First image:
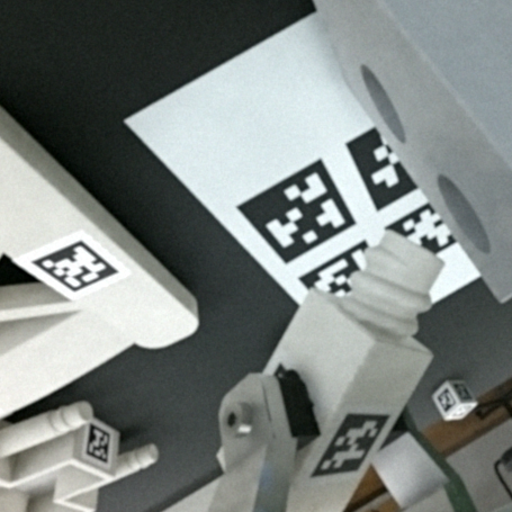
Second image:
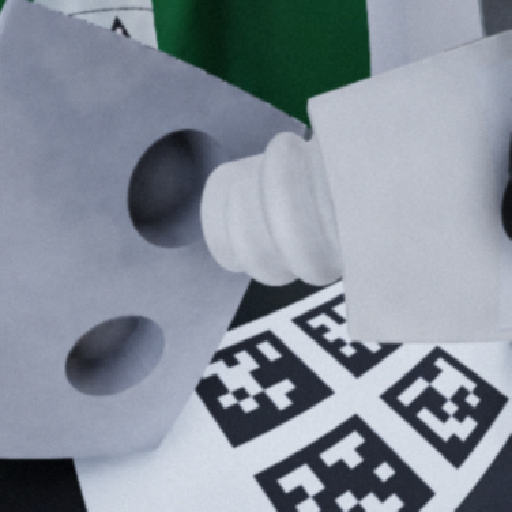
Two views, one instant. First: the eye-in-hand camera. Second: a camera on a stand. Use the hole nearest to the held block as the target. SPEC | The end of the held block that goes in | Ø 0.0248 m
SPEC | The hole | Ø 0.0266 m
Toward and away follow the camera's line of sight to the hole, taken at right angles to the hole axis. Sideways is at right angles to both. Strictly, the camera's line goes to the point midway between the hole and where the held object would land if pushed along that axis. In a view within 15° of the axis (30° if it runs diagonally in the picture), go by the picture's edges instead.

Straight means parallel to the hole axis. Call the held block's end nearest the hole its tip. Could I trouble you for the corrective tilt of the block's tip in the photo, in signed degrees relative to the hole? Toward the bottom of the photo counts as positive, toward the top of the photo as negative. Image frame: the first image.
+28°
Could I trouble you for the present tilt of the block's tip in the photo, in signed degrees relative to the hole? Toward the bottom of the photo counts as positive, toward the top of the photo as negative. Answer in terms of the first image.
-28°
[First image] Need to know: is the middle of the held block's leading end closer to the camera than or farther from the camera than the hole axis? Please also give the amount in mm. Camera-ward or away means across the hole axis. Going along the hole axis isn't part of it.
Farther, 1.7 mm
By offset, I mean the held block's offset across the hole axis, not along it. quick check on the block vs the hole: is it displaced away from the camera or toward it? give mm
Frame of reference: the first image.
away from the camera, 1.7 mm
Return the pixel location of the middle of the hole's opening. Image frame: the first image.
(462, 214)
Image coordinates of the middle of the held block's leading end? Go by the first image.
(416, 246)
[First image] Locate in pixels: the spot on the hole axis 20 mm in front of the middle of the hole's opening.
(403, 252)
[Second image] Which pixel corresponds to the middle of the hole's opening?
(183, 191)
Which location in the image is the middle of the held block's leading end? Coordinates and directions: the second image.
(234, 217)
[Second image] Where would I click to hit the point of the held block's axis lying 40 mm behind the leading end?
(457, 180)
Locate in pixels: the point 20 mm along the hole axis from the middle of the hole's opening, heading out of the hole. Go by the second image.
(242, 222)
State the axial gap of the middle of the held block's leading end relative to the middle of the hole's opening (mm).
15.8 mm
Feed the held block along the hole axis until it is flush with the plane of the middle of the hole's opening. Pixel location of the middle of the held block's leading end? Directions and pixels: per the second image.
(189, 193)
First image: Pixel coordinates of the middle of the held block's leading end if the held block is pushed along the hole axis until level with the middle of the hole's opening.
(462, 216)
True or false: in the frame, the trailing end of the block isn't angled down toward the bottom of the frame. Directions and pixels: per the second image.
True
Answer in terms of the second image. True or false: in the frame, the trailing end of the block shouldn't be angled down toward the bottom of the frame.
False
